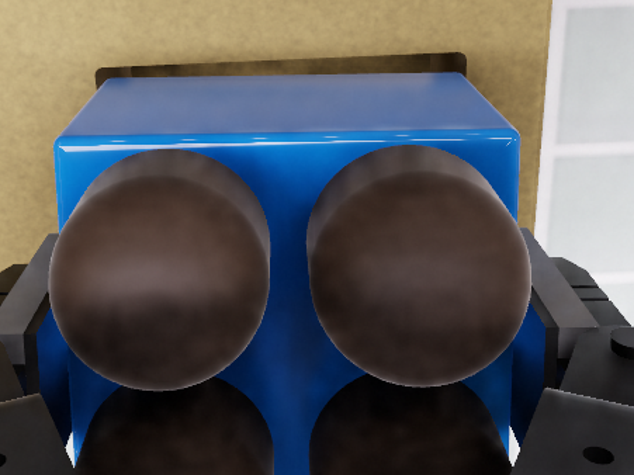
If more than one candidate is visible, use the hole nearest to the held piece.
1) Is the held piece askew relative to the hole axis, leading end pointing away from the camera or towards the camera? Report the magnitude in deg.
Away, 12 degrees
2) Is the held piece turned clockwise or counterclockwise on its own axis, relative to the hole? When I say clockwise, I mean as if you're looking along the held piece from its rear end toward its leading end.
Clockwise
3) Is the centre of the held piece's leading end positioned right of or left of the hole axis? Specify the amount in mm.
Left, 0.3 mm
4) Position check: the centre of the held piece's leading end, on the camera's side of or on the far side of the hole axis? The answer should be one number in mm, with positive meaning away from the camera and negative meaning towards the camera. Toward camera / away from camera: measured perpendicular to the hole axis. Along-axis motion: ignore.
+0.5
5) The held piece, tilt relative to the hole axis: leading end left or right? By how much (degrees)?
0 degrees
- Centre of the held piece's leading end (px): (286, 244)
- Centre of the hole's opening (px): (287, 219)
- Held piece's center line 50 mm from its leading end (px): (291, 397)
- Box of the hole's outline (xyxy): [93, 51, 467, 364]
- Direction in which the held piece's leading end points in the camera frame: [0.00, -0.20, 0.98]
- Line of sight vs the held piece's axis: 22 degrees
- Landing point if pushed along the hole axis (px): (285, 222)
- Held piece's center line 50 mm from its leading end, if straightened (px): (294, 465)
